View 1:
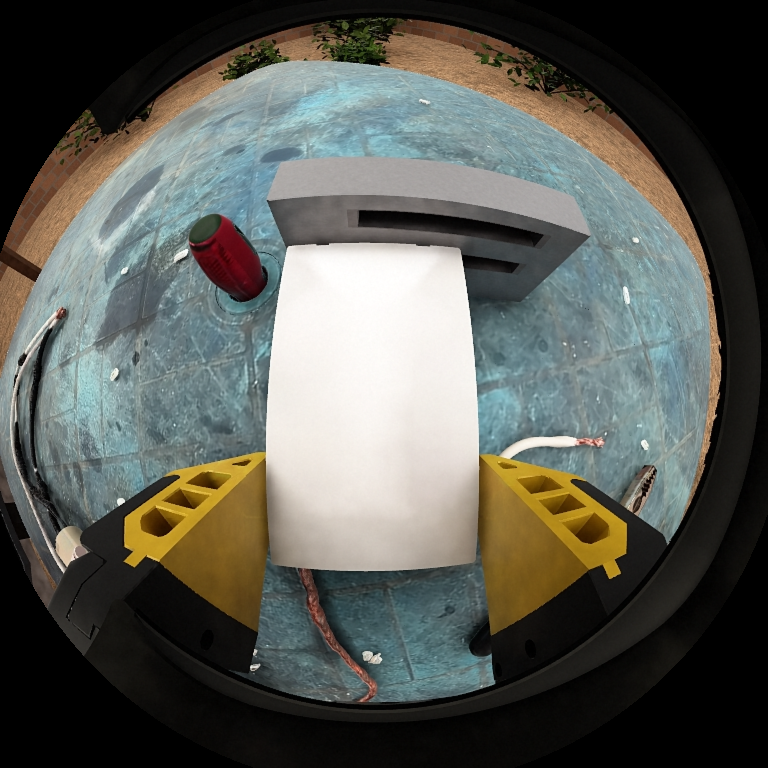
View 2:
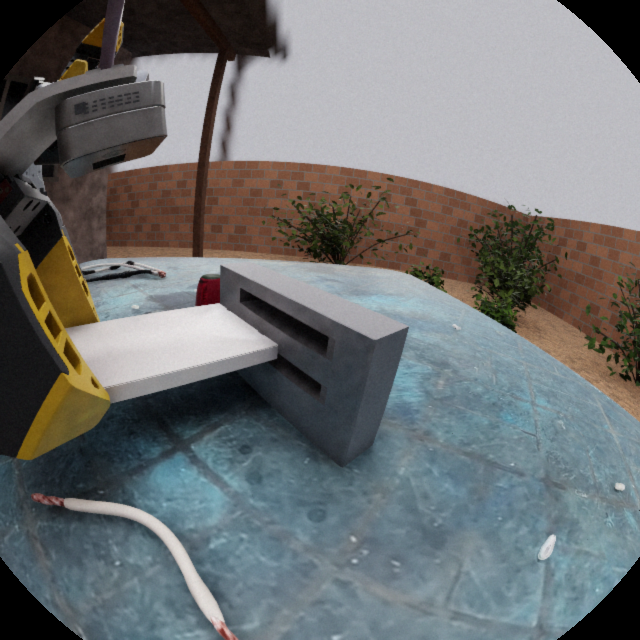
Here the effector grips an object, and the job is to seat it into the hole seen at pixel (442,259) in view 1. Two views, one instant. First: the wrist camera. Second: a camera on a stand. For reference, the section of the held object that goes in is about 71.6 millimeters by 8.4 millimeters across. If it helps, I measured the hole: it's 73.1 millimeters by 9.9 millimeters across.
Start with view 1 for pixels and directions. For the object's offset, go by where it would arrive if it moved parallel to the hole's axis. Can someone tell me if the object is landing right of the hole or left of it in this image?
It's landing left of it.

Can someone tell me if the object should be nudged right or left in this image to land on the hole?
It should be nudged right.

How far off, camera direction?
10.2 mm too close to the camera.
